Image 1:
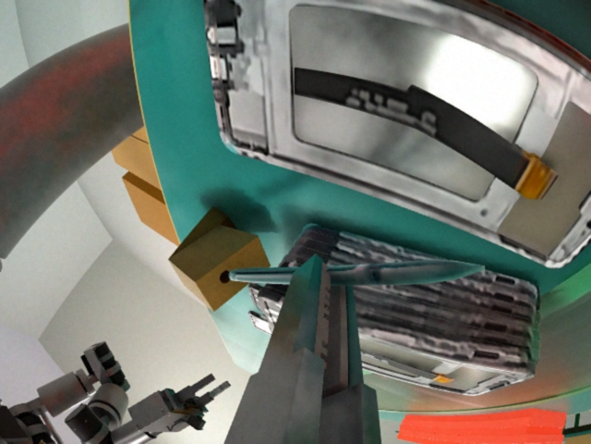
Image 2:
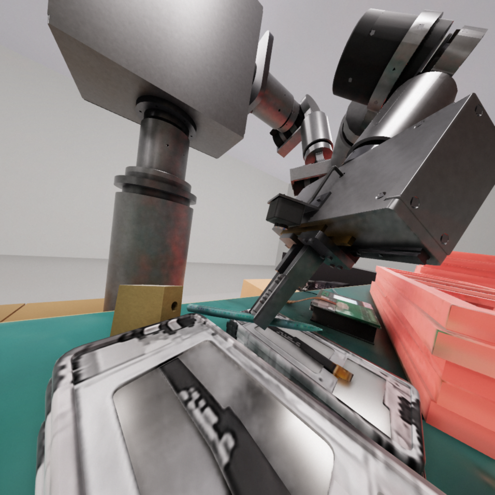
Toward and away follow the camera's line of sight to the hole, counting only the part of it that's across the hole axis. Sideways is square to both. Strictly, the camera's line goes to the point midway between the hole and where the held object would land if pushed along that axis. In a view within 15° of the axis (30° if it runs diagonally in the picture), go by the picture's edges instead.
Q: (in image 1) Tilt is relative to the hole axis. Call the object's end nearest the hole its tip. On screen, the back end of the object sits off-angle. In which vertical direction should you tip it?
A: Down

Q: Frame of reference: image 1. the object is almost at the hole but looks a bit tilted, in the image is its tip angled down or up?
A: its tip is angled down.

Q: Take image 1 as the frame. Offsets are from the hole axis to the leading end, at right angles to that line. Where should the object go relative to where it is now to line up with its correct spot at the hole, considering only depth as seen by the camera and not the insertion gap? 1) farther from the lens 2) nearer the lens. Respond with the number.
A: 1

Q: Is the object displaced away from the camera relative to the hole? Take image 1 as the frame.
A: No

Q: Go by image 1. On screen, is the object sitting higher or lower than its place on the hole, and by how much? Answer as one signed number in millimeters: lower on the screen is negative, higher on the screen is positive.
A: +2.9 mm

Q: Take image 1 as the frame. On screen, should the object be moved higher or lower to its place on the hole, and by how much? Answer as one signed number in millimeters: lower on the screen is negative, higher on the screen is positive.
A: -2.9 mm

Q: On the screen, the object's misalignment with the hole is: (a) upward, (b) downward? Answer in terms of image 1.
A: (a) upward

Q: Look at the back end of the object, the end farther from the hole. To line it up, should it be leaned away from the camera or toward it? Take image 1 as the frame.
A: Away

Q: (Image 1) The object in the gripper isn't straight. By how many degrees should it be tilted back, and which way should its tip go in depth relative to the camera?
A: 9°, tip toward the camera
